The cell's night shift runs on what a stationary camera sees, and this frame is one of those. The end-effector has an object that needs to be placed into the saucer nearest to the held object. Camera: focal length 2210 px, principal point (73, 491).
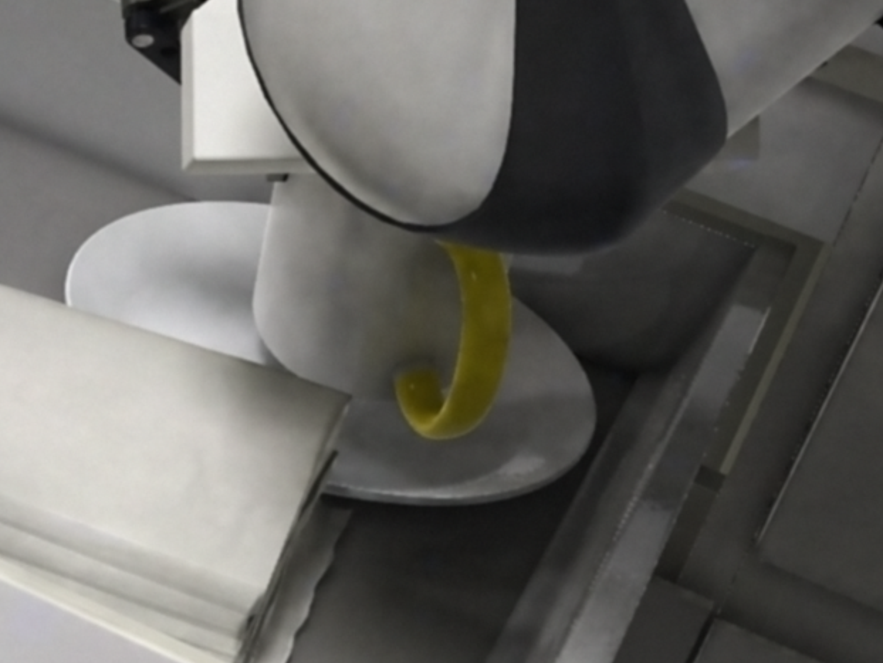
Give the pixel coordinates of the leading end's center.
(367, 319)
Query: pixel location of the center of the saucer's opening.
(333, 337)
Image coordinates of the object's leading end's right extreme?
(480, 350)
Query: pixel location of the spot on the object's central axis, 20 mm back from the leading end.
(378, 277)
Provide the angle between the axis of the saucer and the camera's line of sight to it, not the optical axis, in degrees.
62
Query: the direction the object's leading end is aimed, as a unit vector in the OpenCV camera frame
[-0.08, 0.63, 0.77]
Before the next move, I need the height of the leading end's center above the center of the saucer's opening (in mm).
12
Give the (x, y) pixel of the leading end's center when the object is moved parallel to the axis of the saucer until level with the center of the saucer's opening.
(357, 348)
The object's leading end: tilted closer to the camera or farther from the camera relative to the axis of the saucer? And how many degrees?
17° farther
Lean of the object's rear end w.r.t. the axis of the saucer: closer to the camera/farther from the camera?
closer
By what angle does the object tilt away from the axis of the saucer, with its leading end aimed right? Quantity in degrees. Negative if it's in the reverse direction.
3
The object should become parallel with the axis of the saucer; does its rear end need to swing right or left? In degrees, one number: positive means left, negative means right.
-3
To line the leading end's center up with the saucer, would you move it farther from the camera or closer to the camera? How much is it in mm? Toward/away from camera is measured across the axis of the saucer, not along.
2 mm farther
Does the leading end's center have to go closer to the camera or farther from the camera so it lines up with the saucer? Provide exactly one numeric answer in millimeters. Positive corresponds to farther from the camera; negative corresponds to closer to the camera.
2
